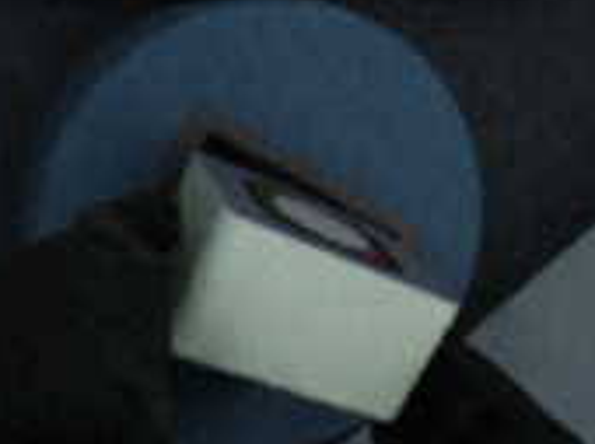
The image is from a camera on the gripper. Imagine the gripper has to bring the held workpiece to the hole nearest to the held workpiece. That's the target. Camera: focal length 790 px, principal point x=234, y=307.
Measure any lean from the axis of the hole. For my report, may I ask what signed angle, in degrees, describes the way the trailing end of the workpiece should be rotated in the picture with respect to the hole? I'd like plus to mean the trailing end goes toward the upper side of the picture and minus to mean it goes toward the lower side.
+3°
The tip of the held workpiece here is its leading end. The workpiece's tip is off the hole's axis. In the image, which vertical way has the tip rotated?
Up
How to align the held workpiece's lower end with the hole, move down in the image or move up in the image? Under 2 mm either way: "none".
Down
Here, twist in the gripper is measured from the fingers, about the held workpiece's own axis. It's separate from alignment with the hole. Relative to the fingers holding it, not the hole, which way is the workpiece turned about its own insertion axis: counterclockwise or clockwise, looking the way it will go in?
Counterclockwise
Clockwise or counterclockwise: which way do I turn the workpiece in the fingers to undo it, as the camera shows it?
clockwise
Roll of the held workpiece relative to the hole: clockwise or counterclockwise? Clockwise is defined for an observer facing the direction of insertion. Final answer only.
Counterclockwise
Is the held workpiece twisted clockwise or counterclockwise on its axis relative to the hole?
Counterclockwise
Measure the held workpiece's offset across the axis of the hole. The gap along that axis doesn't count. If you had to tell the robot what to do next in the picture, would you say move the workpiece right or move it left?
I'd say move it right.
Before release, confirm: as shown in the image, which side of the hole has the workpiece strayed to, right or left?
Left
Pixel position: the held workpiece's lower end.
x=266, y=243
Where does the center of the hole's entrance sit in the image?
x=276, y=252
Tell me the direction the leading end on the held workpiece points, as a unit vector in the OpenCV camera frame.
[-0.15, -0.40, 0.90]
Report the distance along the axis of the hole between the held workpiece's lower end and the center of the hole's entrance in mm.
3.8 mm
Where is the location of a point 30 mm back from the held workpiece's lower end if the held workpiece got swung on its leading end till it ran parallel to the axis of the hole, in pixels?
x=338, y=299
